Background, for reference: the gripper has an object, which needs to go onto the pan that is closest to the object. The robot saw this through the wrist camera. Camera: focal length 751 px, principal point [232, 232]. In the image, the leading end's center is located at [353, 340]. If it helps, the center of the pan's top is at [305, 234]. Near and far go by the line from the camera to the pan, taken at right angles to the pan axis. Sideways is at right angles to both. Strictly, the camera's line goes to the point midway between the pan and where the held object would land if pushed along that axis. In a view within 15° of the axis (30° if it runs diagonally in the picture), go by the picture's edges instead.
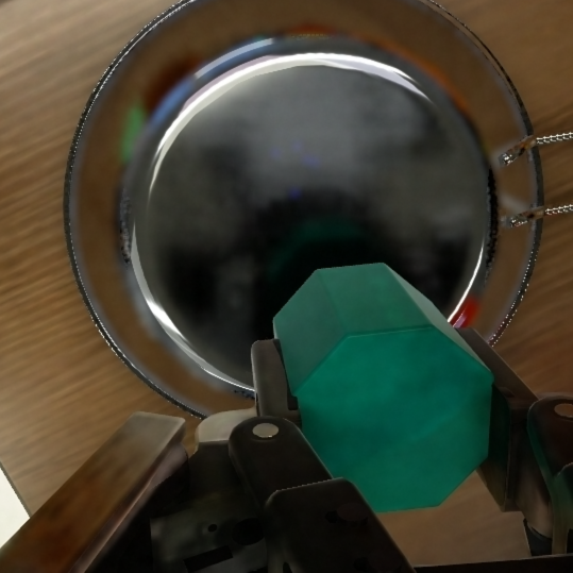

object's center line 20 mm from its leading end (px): [372, 377]
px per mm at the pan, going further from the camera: 3.9
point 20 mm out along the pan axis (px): [312, 251]
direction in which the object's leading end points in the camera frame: [-0.03, -0.25, 0.97]
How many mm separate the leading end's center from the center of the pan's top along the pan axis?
Can't tell exactly from nearly end-on: about 13 to 33 mm. A look from the side would help.
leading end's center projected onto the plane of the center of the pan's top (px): [344, 318]
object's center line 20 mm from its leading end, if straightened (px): [367, 371]
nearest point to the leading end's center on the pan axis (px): [311, 248]
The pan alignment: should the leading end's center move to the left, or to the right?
left
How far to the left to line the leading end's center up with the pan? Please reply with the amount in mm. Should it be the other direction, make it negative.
1.0
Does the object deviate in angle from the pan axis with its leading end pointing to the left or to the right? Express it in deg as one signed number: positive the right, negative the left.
-1
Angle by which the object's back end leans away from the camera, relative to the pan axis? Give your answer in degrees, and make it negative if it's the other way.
5
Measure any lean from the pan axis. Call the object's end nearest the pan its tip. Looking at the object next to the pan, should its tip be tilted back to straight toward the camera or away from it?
Its tip should be tilted back away from the camera.
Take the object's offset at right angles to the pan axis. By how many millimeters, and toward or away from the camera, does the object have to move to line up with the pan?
24.4 mm toward the camera.
